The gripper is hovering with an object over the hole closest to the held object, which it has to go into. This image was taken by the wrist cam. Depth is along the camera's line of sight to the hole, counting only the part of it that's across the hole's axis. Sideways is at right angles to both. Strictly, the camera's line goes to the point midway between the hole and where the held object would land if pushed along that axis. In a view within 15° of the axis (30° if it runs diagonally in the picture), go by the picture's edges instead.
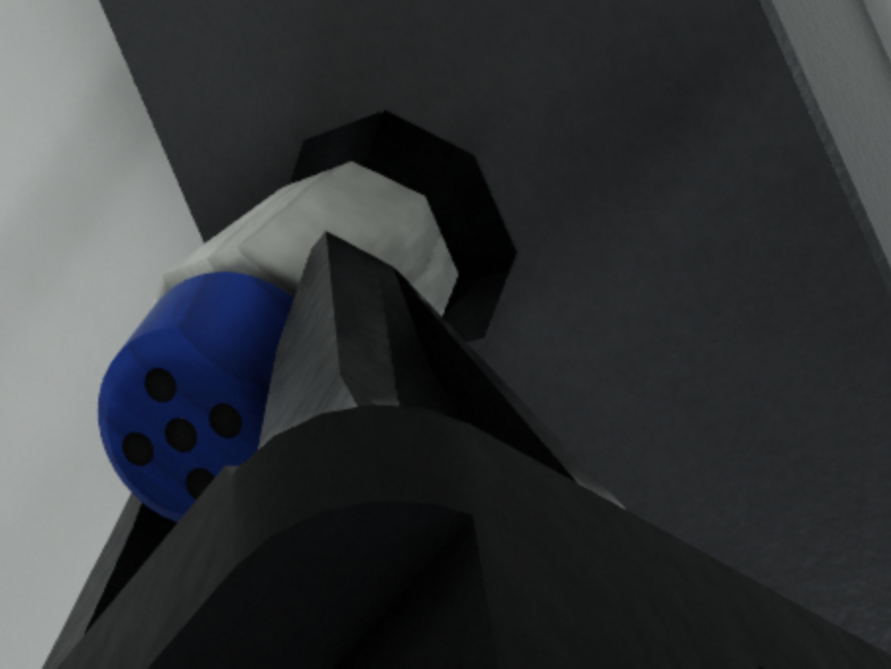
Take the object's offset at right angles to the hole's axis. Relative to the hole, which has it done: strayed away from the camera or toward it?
away
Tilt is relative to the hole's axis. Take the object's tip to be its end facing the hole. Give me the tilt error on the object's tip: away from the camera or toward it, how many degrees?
Away from the camera, 8°
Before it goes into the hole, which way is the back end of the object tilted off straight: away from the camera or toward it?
The back end is tilted 8° toward the camera.
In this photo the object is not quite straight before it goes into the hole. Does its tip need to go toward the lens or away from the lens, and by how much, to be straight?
Toward the lens, 8°
